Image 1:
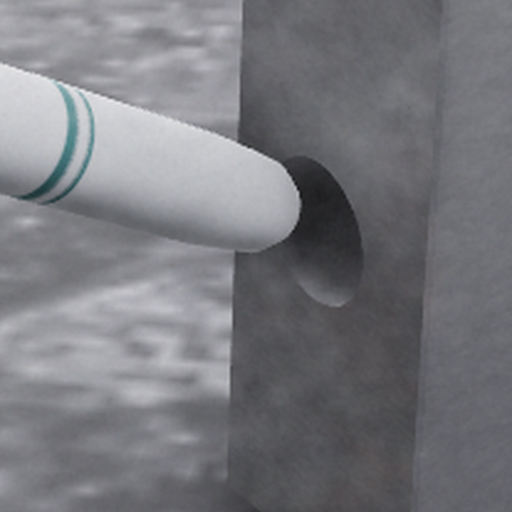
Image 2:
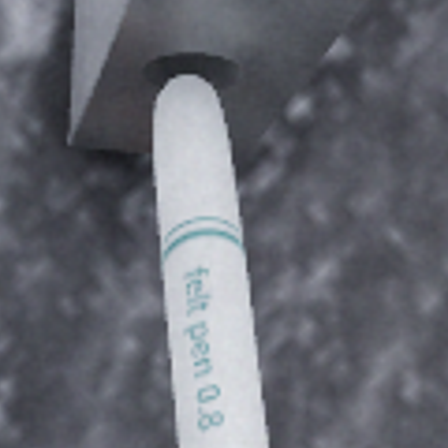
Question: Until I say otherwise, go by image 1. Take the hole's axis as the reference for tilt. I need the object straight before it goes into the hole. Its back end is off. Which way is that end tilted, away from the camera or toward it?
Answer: Toward the camera.

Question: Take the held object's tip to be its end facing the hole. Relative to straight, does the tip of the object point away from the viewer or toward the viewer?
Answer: away

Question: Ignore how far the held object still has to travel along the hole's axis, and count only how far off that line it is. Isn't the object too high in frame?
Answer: Yes

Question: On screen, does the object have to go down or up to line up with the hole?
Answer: Down

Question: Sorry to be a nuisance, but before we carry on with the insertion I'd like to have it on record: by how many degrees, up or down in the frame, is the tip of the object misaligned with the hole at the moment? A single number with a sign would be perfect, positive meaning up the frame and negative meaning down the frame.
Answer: -24°

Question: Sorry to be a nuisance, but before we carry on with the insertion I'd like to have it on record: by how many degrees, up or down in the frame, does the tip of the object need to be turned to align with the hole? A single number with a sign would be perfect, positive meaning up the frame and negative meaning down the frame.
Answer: +24°

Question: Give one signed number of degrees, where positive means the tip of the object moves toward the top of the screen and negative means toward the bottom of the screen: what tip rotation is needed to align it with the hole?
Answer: 24
